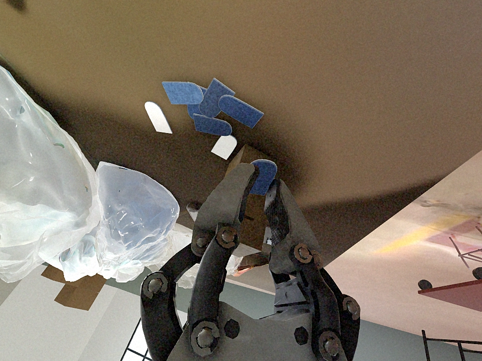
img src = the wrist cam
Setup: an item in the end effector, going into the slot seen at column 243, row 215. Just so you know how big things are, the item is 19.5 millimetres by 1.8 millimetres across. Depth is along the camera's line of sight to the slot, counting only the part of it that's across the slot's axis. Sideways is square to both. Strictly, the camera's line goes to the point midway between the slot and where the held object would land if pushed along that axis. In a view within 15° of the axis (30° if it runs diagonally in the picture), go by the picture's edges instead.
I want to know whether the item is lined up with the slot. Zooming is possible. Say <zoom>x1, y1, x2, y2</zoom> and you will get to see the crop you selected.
<zoom>180, 110, 320, 250</zoom>
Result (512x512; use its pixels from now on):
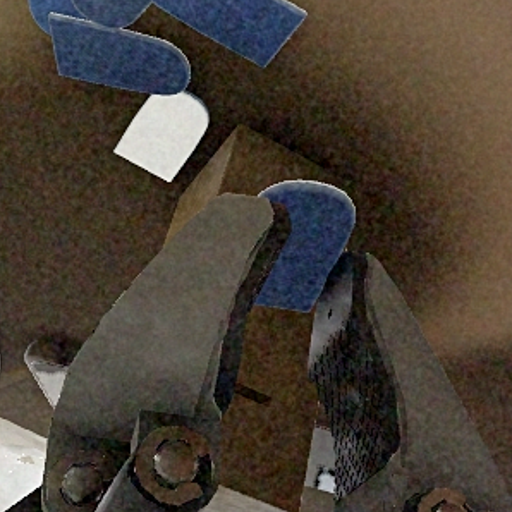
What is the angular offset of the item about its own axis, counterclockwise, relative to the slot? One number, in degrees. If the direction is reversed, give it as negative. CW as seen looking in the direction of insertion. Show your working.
Across its leading end, its midline runs from (213, 294) to (309, 309)
Matched to the slot, that would run from (215, 288) to (308, 316)
So it's rolled about 9° counterclockwise
=> 9
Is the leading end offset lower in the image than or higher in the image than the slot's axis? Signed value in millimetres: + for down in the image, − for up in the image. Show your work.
Leading end at (262, 302), slot at (231, 385)
Gap along the axis ≈ 25.9 mm
Pushed straight in, it lands at (207, 344)
Its miss has a component of 47.8 px up in the image
Scale that way ≈ 4.5 px/mm
Offset = 47.8 / 4.5 = 10.6 mm
=> -10.6
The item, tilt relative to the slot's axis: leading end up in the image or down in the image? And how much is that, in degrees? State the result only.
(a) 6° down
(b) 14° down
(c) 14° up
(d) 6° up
b
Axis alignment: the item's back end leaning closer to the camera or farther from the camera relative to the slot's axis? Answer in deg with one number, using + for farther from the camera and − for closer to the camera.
-7
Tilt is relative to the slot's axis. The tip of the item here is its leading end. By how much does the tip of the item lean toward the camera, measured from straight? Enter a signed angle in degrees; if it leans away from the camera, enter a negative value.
-7°
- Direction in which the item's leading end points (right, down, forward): [-0.19, 0.55, 0.81]
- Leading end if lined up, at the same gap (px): (290, 349)
